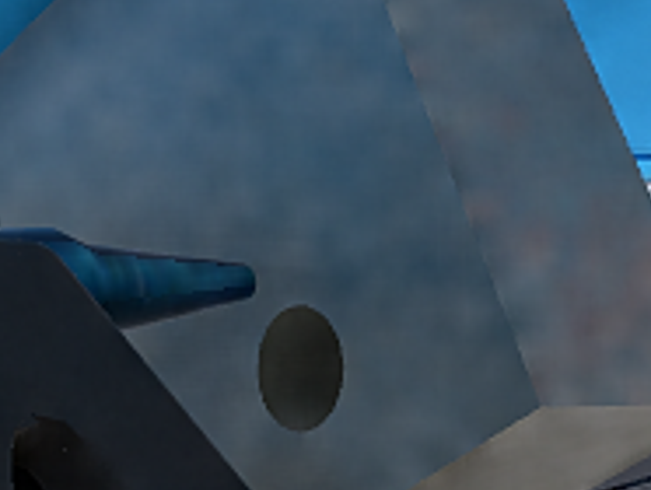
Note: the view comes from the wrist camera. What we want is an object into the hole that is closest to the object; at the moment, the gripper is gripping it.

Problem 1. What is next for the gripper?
Swing the object's back end 3.6° up in the image and 2.3° away from the camera, pivoting on its leading end. Move the object 6 mm down in the image and 4 mm towards the camera. Then push it straight in.
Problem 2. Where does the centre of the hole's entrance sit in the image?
(299, 368)
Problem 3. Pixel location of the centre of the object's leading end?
(247, 281)
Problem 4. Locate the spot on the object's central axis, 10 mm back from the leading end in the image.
(148, 287)
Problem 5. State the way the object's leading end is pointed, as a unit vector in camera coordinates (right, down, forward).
[0.77, 0.06, 0.63]
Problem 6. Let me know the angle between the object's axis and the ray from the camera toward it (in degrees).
47.1
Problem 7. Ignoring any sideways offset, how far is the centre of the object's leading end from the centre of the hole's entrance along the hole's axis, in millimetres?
1 mm
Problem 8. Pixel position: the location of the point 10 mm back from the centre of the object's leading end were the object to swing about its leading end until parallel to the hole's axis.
(145, 279)
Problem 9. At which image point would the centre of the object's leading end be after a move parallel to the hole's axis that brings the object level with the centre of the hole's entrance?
(260, 282)
